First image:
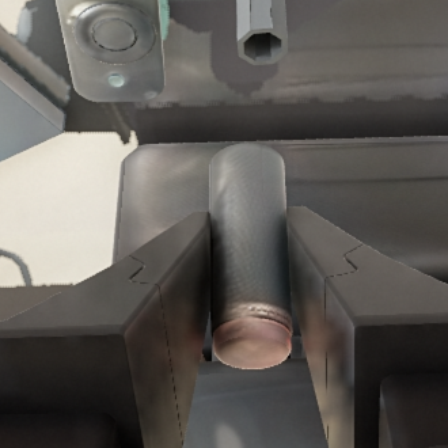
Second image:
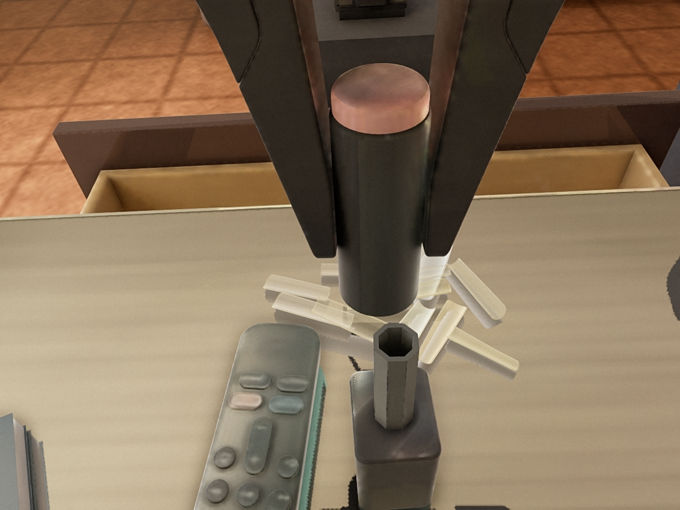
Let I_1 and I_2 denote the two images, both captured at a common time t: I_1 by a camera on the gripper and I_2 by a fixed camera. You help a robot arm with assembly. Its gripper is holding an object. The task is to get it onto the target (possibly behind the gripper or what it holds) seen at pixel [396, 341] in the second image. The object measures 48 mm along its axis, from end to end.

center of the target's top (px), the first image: (262, 47)
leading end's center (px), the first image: (246, 167)
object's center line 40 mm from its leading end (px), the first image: (251, 322)
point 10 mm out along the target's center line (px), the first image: (263, 77)
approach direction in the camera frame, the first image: [0.04, -0.82, 0.58]
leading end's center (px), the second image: (378, 285)
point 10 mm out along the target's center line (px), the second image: (397, 319)
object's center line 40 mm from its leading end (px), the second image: (379, 124)
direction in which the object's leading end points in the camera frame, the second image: [0.05, 0.69, 0.72]
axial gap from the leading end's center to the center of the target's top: 31.6 mm
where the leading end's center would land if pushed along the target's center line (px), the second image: (378, 363)
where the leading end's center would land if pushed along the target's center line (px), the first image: (244, 67)
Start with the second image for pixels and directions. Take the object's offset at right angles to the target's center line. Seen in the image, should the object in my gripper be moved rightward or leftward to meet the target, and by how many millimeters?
Rightward, 4.4 mm
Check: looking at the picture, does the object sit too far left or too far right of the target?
Too far left
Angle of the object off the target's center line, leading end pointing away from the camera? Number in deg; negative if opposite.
-1
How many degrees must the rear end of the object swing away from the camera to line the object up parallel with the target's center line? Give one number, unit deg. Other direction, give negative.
-1
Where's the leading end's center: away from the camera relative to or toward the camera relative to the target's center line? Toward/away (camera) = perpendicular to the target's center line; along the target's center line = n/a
toward
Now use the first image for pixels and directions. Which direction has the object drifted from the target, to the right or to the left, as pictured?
It has drifted to the left.
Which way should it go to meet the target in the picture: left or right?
Right
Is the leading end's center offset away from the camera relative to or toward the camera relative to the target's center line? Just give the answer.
away
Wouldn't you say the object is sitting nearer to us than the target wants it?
No
